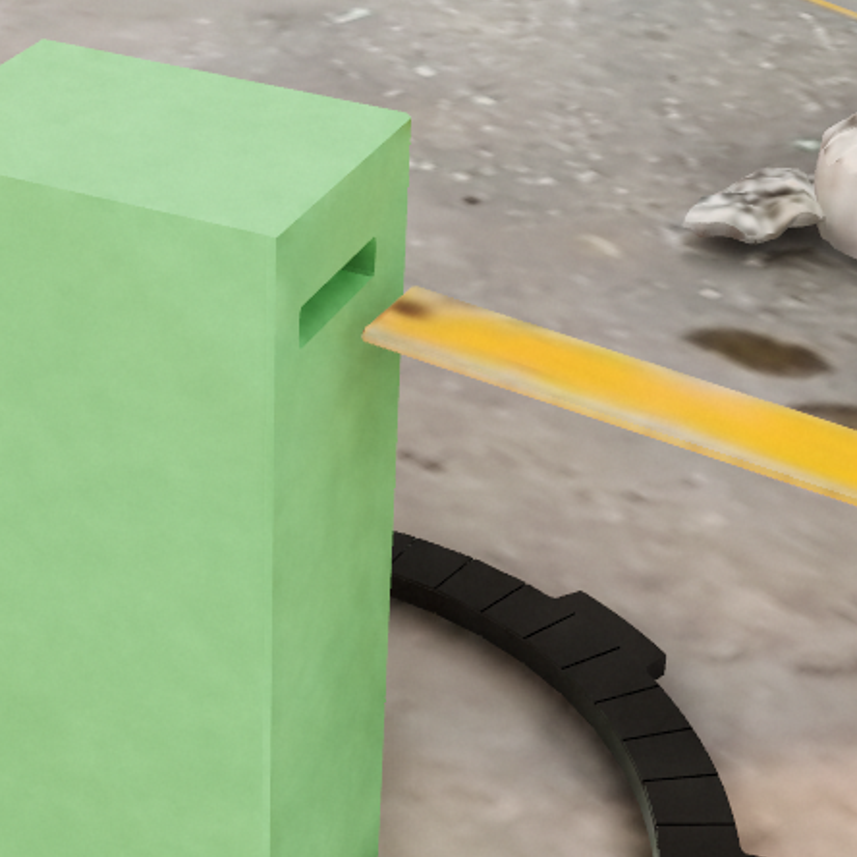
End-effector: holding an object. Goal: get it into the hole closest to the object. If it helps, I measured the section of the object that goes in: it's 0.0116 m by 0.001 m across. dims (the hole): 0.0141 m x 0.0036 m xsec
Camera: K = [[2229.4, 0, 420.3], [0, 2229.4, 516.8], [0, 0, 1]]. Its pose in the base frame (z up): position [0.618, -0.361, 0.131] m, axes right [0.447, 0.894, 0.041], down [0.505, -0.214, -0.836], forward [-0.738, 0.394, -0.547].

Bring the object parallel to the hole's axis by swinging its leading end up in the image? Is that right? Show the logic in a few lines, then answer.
Leading end at (386, 311)
30 mm back along its center line: (756, 432)
If it were straight, that would be at (762, 399)
The difference has a component of 34.3 px down in the image
At about 13.59 px/mm, that's 34.3 / 13.59 = 2.5 mm
Its rear end leans asin(2.5 / 30) = 5° that way, so its leading end points up in the image
Answer: No
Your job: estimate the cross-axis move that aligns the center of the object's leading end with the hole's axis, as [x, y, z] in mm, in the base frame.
[1.8, -2.1, 2.3]
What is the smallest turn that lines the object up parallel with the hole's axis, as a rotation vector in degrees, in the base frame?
[4, -5, -1]
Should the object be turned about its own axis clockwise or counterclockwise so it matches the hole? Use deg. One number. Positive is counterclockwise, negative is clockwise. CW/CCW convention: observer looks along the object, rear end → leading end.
7
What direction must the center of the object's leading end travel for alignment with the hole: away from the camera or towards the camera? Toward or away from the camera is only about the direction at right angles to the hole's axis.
Towards
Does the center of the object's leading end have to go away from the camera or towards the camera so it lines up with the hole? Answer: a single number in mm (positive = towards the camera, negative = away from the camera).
3.5
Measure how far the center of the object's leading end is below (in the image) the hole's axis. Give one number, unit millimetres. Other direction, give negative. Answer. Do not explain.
0.7
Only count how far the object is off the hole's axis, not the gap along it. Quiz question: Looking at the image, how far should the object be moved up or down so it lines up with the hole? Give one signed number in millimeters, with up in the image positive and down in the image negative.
+0.7 mm
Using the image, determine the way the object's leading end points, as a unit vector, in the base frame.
[-0.74, -0.67, 0.11]
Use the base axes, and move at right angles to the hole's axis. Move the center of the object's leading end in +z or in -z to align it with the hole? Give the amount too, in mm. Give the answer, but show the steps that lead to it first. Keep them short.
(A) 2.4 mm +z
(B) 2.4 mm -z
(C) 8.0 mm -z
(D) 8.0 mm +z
Move down in the image ≈ -0.7 mm, along [0.32, -0.37, -0.87]
Move away from the camera ≈ -3.5 mm, along [-0.57, 0.66, -0.50]
z: -0.7 × -0.87 + -3.5 × -0.5 = 2.4 mm
Answer: A
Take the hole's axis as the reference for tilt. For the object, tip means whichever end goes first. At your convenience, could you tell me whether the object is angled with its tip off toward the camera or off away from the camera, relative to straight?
Toward
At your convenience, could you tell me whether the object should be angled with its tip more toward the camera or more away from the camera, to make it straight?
Away
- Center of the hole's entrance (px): (338, 291)
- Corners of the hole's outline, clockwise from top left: (299, 308), (376, 234), (374, 275), (298, 351)
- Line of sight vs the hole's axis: 69°
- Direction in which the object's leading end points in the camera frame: [-0.92, -0.32, 0.22]
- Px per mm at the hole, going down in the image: 13.2
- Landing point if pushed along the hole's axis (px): (352, 303)
